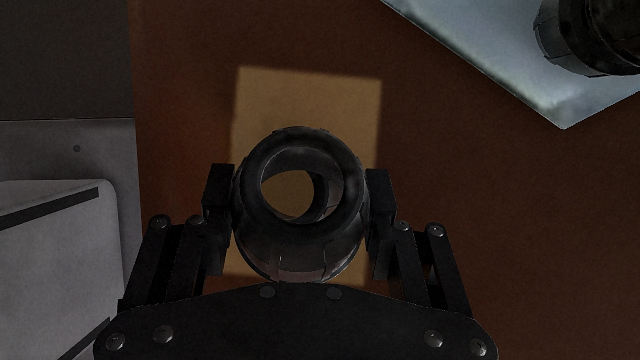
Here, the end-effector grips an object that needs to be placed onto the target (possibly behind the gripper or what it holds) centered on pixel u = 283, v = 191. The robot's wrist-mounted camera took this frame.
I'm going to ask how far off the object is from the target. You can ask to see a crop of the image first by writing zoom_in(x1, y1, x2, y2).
zoom_in(130, 30, 460, 360)
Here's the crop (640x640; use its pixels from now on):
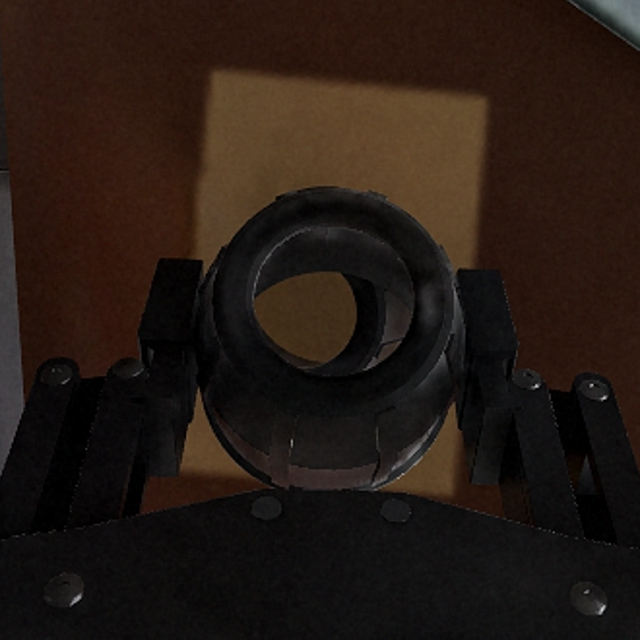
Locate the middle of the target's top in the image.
[298, 313]
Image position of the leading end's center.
[327, 372]
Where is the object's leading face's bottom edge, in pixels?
[329, 500]
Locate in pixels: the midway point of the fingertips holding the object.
[330, 317]
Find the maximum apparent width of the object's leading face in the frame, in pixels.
252
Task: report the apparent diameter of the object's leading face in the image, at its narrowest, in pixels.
243
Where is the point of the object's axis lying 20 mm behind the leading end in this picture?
[329, 344]
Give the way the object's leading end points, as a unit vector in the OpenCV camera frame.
[-0.06, 0.32, 0.95]
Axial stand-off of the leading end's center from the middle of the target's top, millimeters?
Unclear from nearly end-on: roughly 6 to 27 mm. A side view would help.
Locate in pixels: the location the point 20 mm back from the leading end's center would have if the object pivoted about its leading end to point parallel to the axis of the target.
[312, 400]
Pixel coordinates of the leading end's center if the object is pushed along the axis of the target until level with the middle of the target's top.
[335, 358]
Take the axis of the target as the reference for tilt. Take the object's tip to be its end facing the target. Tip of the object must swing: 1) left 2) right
2
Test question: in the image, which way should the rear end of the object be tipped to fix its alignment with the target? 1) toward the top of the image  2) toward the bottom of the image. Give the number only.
2
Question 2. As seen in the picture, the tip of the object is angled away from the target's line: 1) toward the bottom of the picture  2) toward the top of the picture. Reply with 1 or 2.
1
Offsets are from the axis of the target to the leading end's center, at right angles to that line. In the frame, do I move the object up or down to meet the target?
up
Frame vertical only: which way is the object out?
Toward the bottom
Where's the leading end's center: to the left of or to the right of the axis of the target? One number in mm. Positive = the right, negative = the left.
7.3
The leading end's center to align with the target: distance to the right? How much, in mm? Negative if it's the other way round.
-7.3
